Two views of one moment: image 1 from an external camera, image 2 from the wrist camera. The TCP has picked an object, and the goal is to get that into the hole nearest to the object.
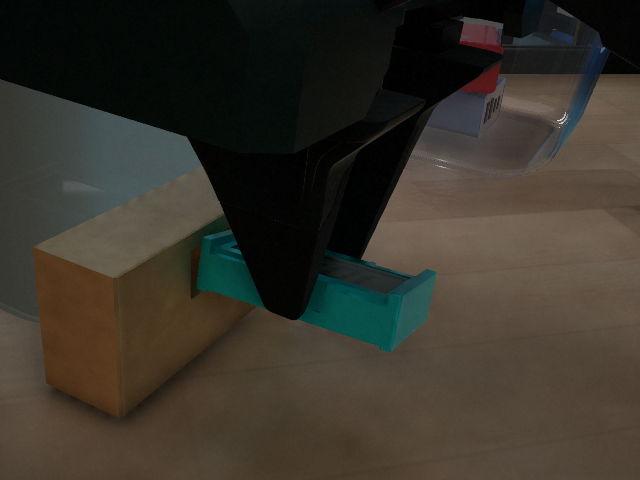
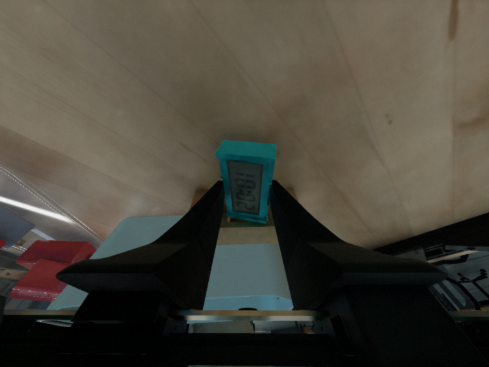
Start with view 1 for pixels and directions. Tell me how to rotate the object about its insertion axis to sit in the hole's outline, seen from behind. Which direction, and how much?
Counterclockwise, 13.4 degrees
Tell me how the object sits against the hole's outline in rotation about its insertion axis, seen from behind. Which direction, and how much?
Clockwise, 13.4 degrees
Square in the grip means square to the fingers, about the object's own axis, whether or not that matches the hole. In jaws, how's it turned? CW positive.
+11.4°
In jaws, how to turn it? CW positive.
-11.4°
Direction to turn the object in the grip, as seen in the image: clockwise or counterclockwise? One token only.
counterclockwise
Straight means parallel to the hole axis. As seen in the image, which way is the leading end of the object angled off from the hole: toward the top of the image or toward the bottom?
bottom
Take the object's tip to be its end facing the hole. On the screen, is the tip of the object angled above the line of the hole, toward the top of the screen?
No
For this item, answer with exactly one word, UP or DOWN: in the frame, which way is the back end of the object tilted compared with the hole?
UP
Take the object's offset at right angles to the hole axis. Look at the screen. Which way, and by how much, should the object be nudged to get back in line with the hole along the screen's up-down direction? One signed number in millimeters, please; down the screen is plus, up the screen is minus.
+0.7 mm
